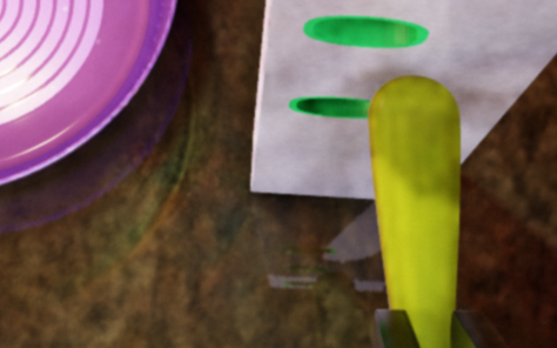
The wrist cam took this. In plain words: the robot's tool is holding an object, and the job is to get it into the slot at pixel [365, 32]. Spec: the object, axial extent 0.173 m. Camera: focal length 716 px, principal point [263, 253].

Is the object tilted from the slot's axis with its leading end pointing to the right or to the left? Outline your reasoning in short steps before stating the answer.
Leading end at [412, 76]
50 mm back along its center line: [419, 273]
If it were straight, that would be at [413, 268]
The difference has a component of 7.0 px to the right
At about 4.28 px/mm, that's 7.0 / 4.28 = 1.6 mm
Its back end leans asin(1.6 / 50) = 2° that way, so its leading end points to the left
Answer: left
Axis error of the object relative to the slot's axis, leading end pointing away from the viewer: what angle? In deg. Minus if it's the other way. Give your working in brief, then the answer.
Leading end at [412, 76]
50 mm back along its center line: [419, 273]
If it were straight, that would be at [413, 268]
The difference has a component of 6.2 px away from the viewer
At about 0.99 px/mm, that's 6.2 / 0.99 = 6.3 mm
Its back end leans asin(6.3 / 50) = 7° that way, so its leading end points toward the viewer
Answer: -7
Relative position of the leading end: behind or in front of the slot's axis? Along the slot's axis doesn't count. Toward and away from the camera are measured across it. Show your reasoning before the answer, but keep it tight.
Leading end at [412, 76], slot at [365, 32]
Gap along the axis ≈ 4.0 mm
Pushed straight in, it lands at [411, 61]
Its miss has a component of 31.6 px away from the viewer
Scale that way ≈ 2.16 px/mm
Offset = 31.6 / 2.16 = 14.6 mm
Answer: behind
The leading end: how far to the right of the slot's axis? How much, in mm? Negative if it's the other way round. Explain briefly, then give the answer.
Leading end at [412, 76], slot at [365, 32]
Gap along the axis ≈ 4.0 mm
Pushed straight in, it lands at [411, 61]
Its miss has a component of 46.1 px to the right
Scale that way ≈ 4.14 px/mm
Offset = 46.1 / 4.14 = 11.1 mm
Answer: 11.1
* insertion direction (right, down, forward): [0.05, -0.97, 0.25]
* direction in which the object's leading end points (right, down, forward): [-0.01, -0.99, 0.14]
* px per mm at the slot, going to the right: 4.3
